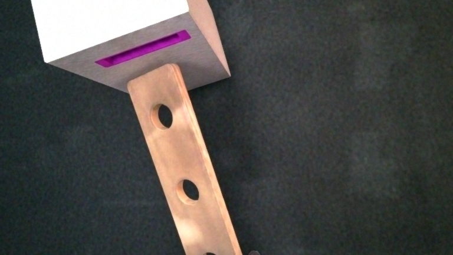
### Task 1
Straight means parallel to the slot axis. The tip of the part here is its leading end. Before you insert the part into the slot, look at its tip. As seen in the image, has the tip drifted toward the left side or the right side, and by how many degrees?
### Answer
The left side, 4.4 degrees

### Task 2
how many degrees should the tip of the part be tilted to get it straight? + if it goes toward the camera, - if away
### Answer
-9.0°

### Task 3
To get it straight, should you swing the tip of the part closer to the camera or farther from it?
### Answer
farther

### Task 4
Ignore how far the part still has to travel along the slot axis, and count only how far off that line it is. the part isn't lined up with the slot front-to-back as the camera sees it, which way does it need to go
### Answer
forward, toward the camera

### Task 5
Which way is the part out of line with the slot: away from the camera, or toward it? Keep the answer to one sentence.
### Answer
It is out of line away from the camera.
